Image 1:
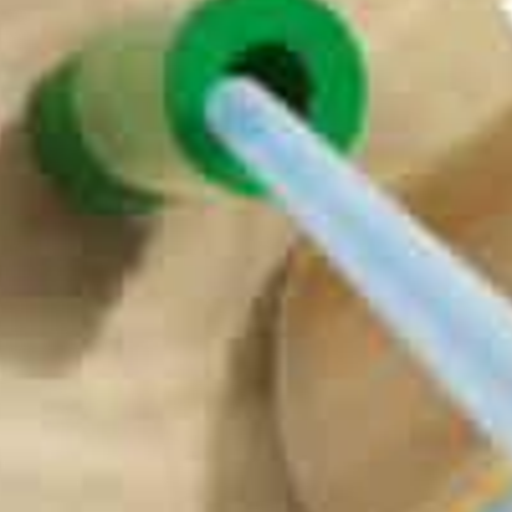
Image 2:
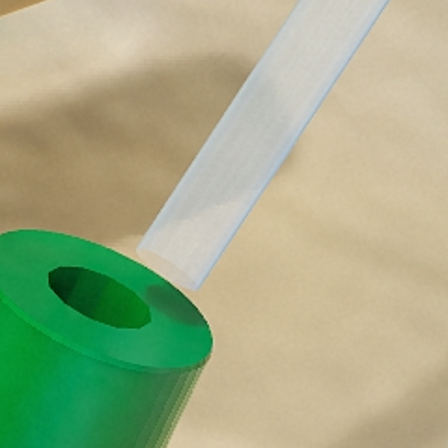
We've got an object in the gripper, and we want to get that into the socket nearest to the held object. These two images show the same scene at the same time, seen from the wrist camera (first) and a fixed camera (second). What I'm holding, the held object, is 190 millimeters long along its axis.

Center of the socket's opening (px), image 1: [267, 89]
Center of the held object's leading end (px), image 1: [236, 109]
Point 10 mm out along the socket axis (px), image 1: [294, 87]
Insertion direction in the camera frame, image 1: [-0.33, 0.13, 0.93]
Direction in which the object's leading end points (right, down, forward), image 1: [-0.17, -0.02, 0.98]
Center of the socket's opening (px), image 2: [99, 297]
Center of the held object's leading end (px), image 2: [167, 269]
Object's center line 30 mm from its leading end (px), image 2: [322, 33]
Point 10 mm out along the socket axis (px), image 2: [136, 217]
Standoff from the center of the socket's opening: 4.8 mm
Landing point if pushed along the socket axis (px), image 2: [149, 307]
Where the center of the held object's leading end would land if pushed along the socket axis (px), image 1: [224, 110]
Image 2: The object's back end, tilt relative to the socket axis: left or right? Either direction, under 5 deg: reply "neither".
Right
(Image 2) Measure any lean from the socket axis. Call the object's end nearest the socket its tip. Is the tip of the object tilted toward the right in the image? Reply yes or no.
no
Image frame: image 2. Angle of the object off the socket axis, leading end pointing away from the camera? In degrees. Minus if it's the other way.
-11
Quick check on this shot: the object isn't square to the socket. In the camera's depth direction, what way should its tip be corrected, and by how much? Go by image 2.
Away from the camera, 11°
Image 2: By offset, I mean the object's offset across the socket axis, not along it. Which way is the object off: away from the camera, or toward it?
away
